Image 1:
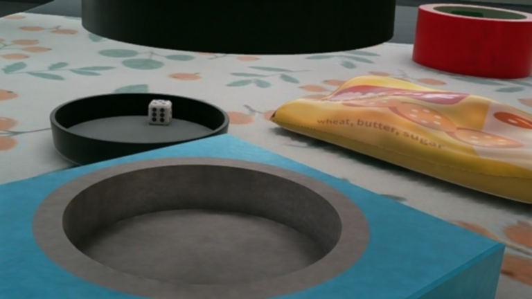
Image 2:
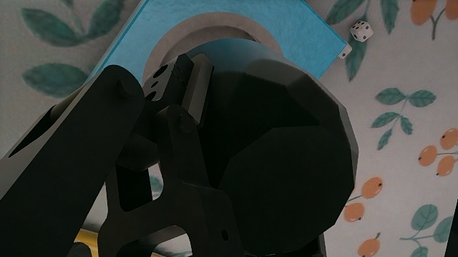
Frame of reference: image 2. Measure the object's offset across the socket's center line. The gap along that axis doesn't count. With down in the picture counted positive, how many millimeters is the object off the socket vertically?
-3 mm
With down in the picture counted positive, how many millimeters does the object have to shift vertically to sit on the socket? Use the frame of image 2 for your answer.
3 mm
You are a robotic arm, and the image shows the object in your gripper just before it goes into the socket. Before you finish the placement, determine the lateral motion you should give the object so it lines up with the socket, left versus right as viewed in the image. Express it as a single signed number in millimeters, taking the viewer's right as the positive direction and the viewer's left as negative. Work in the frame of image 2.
+7 mm
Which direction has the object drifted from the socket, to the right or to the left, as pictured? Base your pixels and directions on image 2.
It has drifted to the left.
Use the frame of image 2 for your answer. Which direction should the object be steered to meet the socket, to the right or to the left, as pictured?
It should be steered to the right.
